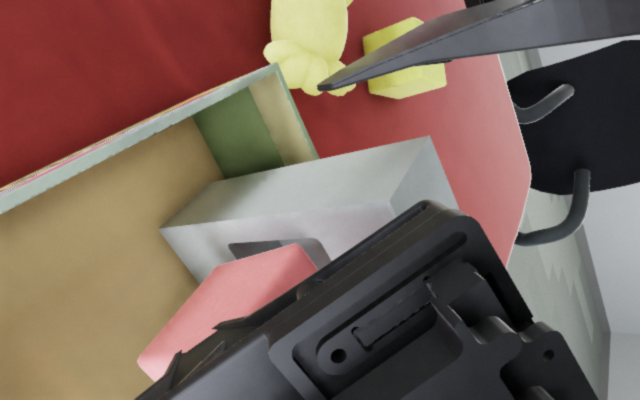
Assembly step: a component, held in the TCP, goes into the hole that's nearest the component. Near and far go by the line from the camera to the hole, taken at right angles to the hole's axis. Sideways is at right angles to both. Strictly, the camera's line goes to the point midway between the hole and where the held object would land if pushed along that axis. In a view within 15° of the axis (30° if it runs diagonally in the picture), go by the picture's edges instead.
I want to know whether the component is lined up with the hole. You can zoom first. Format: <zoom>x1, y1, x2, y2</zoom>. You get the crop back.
<zoom>190, 100, 470, 380</zoom>
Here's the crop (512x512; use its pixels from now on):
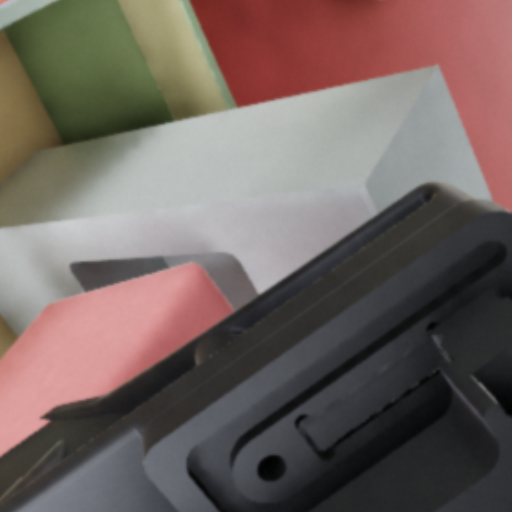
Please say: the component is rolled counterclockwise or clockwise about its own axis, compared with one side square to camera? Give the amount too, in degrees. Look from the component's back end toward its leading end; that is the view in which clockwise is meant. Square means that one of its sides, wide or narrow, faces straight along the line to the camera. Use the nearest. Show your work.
Across its leading end, its midline runs from (118, 280) to (248, 443)
Square to the camera, that would run from (91, 303) to (283, 428)
So it's rolled about 31° clockwise
Answer: Clockwise, 31°
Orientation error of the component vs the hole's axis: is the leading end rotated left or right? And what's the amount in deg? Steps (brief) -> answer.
Leading end at (186, 365)
10 mm back along its center line: (168, 393)
If it were straight, that would be at (166, 394)
The difference has a component of 1.5 px right
At about 3.91 px/mm, that's 1.5 / 3.91 = 0.4 mm
Its back end leans asin(0.4 / 10) = 2° that way, so its leading end points left
Answer: Left, 2°
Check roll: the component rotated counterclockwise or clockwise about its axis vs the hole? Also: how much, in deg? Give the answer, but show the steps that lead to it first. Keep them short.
Across its leading end, its midline runs from (118, 280) to (248, 443)
Matched to the hole, that would run from (129, 278) to (236, 443)
So it's rolled about 8° counterclockwise
Answer: Counterclockwise, 8°
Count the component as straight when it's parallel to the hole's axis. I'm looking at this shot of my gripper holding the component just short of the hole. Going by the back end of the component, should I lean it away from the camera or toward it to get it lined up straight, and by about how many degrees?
Away from the camera, 3°
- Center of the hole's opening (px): (198, 346)
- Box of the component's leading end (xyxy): [50, 256, 335, 448]
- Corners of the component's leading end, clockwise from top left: (50, 300), (199, 256), (335, 436), (176, 448)
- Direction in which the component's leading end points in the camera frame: [0.42, -0.57, 0.70]
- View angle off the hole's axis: 60°
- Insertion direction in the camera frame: [0.47, -0.59, 0.66]
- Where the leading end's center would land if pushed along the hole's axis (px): (200, 345)
